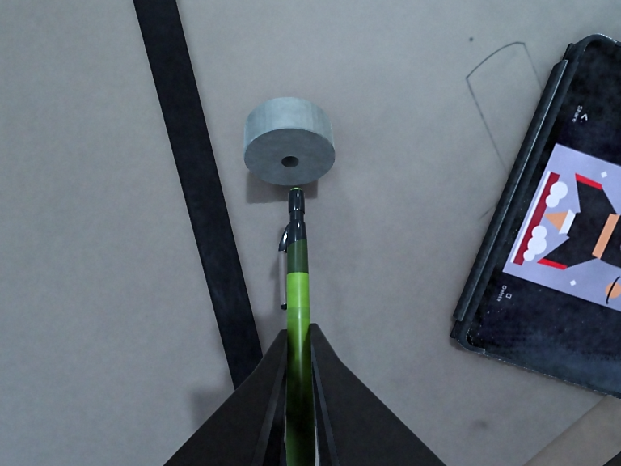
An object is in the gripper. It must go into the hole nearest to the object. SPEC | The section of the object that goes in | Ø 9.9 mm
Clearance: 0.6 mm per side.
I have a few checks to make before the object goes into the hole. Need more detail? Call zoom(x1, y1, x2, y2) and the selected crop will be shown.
zoom(220, 110, 350, 240)
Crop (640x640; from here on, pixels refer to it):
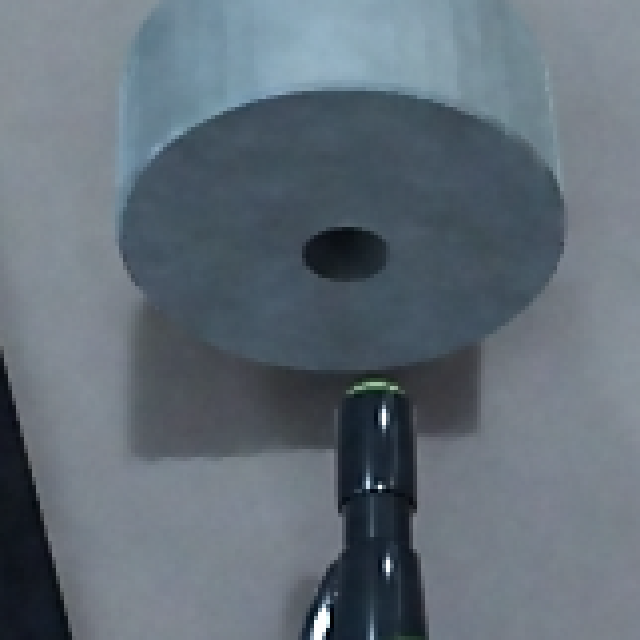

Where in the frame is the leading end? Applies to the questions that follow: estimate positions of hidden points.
(375, 396)

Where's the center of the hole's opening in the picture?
(346, 255)

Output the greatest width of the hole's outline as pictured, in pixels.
88

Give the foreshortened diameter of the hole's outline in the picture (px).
55

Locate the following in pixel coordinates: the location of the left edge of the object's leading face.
(342, 397)

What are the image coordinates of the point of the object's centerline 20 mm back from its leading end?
(378, 540)

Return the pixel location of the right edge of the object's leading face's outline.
(408, 396)

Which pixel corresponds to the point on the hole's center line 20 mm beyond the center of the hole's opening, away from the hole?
(353, 392)

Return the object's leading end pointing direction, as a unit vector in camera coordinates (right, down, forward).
[-0.04, -0.91, 0.41]

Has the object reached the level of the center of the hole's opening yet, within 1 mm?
no

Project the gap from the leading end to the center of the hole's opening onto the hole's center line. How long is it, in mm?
19.4 mm

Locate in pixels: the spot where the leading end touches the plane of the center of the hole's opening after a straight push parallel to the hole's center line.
(368, 264)

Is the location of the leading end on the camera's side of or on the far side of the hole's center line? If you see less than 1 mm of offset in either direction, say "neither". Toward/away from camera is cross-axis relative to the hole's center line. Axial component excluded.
far side

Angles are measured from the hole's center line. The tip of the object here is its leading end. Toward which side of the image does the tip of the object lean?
Right

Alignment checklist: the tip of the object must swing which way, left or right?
left

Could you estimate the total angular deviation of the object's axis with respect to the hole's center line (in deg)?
4.7
